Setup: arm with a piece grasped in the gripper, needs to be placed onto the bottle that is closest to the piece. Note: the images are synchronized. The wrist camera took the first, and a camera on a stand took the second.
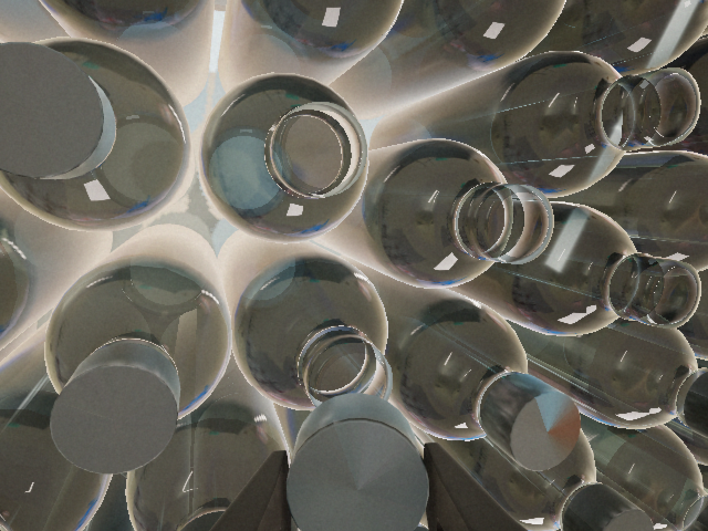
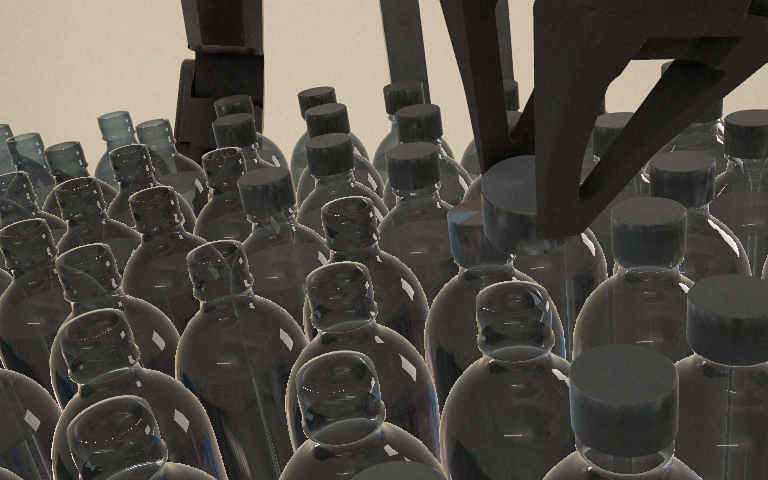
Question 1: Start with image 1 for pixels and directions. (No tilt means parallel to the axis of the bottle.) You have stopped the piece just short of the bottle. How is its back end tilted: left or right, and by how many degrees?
Left, 16°

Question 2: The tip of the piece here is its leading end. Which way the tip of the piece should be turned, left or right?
It should be turned to the left.

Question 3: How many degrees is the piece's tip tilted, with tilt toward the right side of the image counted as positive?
16°

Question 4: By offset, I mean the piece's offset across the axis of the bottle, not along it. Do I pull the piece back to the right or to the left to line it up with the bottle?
right

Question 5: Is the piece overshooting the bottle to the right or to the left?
left

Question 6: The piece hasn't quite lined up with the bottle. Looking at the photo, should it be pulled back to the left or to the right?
It should be pulled back to the right.

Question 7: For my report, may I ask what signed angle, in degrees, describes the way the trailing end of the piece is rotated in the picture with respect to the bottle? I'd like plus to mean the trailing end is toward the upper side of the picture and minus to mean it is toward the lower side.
+7°

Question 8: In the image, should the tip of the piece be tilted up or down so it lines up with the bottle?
up

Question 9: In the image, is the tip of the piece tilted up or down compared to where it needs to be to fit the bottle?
down

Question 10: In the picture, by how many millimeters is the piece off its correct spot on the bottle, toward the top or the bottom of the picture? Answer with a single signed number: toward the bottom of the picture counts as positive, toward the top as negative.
+3 mm

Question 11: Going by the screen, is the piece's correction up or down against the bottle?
The correction is up on the screen.

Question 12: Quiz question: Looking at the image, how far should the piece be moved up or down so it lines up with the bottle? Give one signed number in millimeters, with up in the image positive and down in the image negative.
+3 mm
